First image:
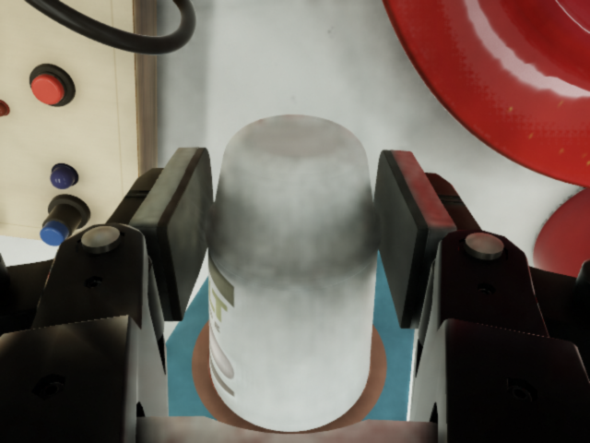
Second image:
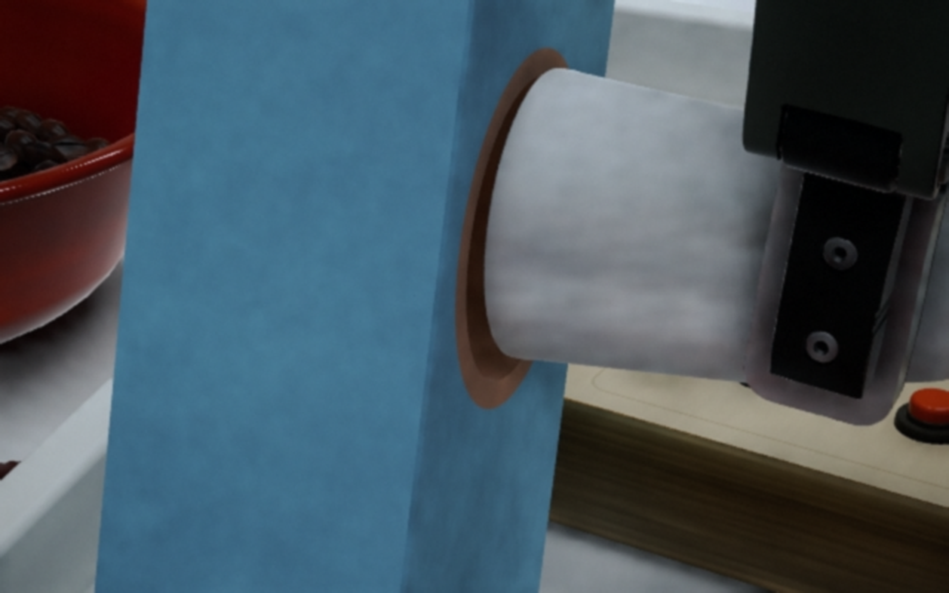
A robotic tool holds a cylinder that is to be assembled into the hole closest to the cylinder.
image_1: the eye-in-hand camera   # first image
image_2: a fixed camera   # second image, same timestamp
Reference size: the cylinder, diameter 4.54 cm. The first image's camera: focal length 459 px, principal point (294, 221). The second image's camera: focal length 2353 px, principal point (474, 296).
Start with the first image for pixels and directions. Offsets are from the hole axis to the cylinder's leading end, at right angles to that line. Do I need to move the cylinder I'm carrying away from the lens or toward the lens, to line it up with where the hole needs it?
I need to move it away from the lens.
